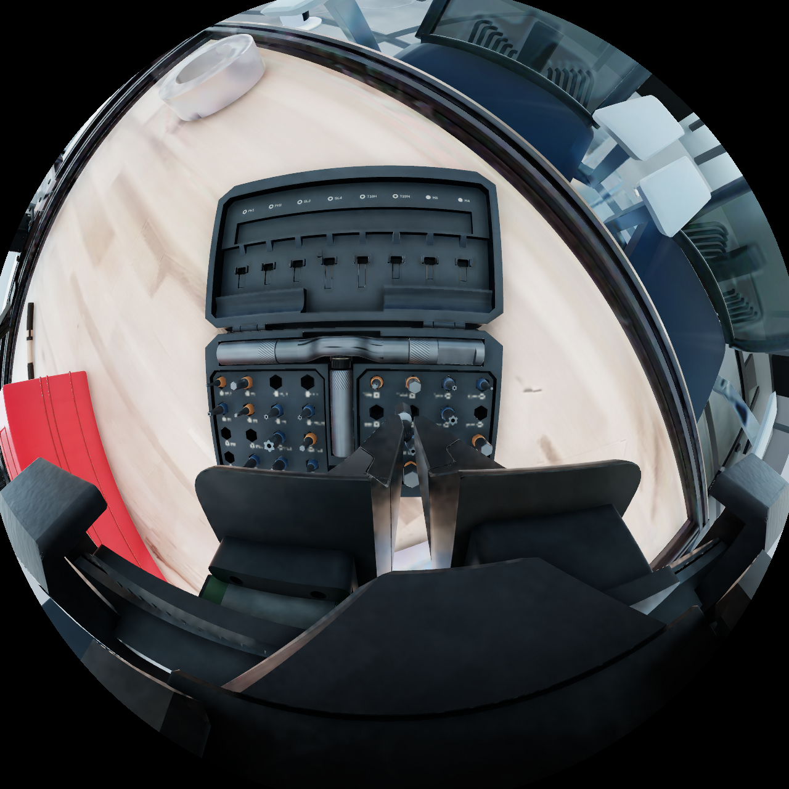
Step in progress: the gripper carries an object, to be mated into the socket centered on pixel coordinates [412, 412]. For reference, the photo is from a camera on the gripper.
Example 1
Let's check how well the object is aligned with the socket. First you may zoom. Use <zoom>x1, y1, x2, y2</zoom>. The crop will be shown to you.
<zoom>360, 350, 470, 460</zoom>
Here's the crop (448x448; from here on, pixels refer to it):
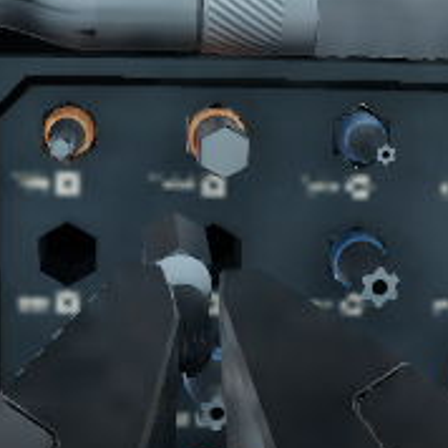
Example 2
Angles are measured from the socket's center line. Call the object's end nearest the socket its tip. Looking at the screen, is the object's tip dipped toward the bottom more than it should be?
No
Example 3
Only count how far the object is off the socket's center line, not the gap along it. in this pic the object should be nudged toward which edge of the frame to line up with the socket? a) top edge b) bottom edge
b
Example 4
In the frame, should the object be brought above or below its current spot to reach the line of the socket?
Below
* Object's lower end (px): [172, 242]
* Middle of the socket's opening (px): [213, 255]
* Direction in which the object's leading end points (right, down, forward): [-0.03, -0.36, 0.93]
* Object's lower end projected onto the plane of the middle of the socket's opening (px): [168, 203]
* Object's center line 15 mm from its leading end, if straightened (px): [177, 277]
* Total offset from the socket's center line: 9 mm
